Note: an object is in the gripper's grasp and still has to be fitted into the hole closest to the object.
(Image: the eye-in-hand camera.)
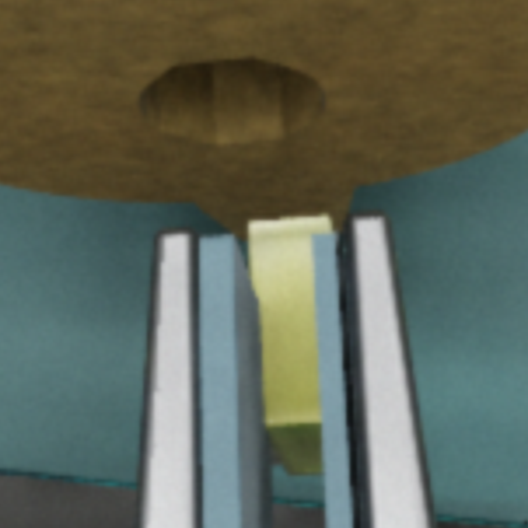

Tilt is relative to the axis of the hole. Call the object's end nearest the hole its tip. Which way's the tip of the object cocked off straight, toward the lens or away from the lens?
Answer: Away
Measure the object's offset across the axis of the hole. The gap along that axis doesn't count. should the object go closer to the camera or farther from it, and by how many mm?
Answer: closer to the camera, 2.5 mm
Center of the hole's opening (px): (233, 104)
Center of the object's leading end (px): (301, 258)
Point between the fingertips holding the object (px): (284, 273)
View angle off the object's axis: 71 degrees
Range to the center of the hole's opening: 15.6 cm
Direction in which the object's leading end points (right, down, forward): [-0.04, -0.92, 0.39]
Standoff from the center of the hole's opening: 1.68 cm
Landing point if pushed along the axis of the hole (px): (291, 108)
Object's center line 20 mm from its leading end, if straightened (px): (315, 449)
